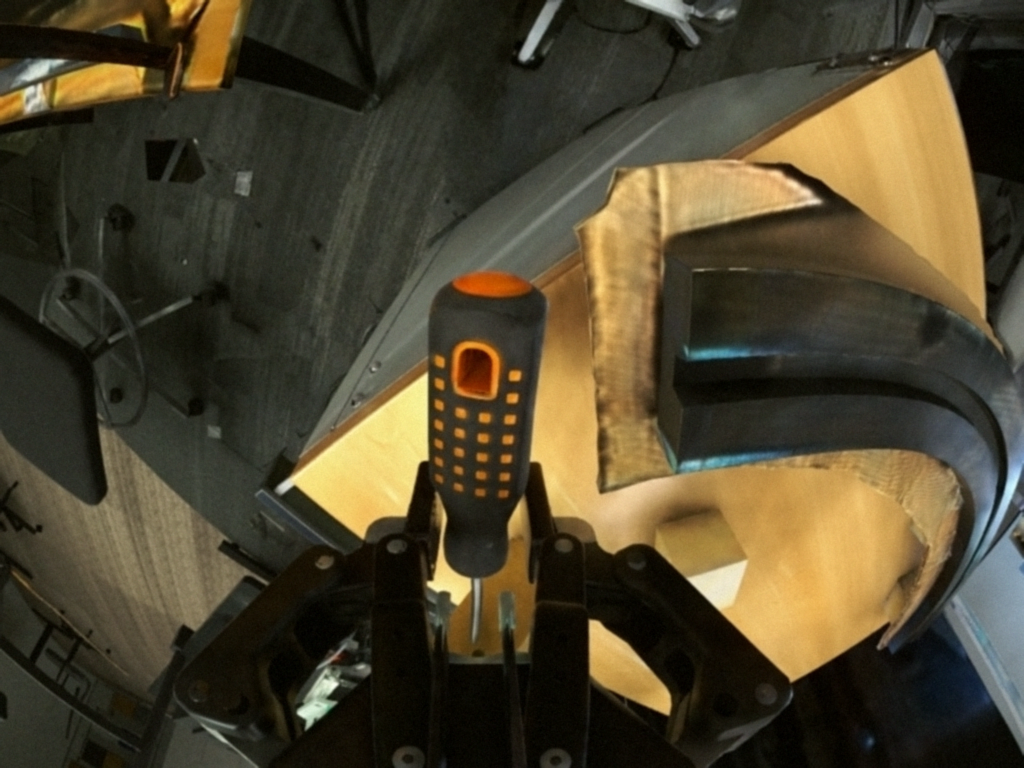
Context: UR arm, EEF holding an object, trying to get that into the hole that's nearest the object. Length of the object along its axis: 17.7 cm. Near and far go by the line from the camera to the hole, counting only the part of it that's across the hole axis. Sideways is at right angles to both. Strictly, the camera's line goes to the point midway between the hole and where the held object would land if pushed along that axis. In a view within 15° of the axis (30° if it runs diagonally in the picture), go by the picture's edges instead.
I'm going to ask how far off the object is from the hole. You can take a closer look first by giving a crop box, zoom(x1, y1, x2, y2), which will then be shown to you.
zoom(410, 580, 510, 680)
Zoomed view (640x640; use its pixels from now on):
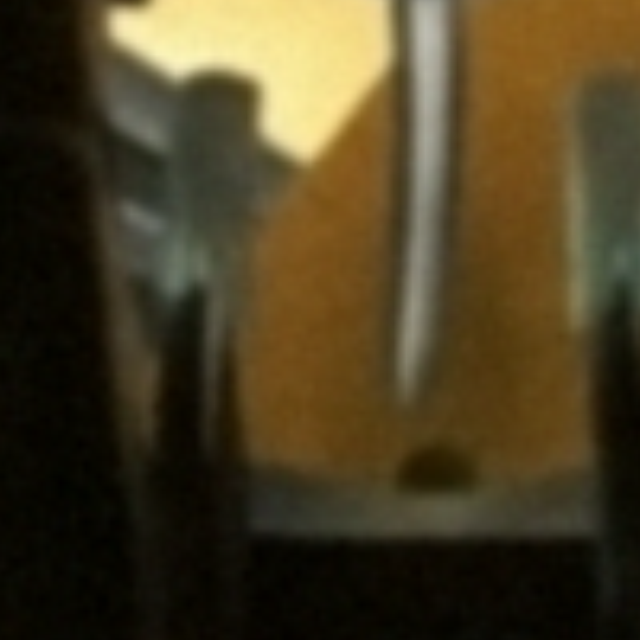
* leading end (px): x=409, y=407
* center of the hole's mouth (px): x=437, y=477
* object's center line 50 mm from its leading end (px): x=421, y=62
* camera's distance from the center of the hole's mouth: 22.9 cm
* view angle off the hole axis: 32.3°
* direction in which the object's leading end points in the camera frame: [-0.08, 0.87, 0.48]
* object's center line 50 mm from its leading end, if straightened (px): x=151, y=68
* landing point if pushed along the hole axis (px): x=418, y=418
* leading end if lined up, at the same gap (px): x=428, y=466

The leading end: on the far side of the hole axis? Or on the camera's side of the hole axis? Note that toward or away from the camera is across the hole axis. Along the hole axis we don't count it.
far side

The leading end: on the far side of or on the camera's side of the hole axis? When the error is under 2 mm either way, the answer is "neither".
far side

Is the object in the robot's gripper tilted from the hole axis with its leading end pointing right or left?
left

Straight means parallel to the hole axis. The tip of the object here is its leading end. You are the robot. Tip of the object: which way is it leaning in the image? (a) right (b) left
b
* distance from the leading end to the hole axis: 5.9 mm
